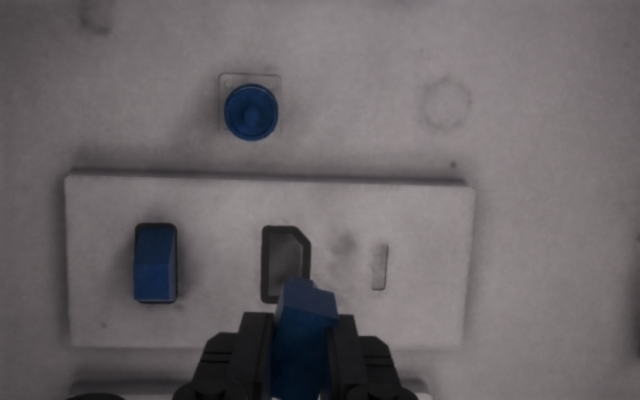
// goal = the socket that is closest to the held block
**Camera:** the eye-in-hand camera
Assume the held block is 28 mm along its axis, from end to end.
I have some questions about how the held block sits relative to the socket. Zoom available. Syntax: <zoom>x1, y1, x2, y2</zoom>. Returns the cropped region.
<zoom>200, 170, 420, 390</zoom>
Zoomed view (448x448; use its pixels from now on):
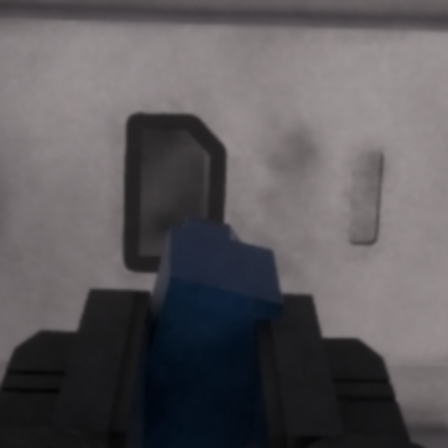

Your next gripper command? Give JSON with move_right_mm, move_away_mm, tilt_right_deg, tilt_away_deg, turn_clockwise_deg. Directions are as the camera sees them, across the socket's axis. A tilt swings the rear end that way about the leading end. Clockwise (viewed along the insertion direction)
{"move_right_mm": -1.6, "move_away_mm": -3.9, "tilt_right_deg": 4, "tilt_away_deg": 1, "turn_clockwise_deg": 0}
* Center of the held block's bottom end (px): [201, 287]
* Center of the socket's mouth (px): [174, 194]
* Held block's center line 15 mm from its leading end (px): [200, 334]
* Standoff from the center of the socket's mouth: 28 mm
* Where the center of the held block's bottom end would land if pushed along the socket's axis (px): [189, 217]
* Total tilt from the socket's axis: 4°
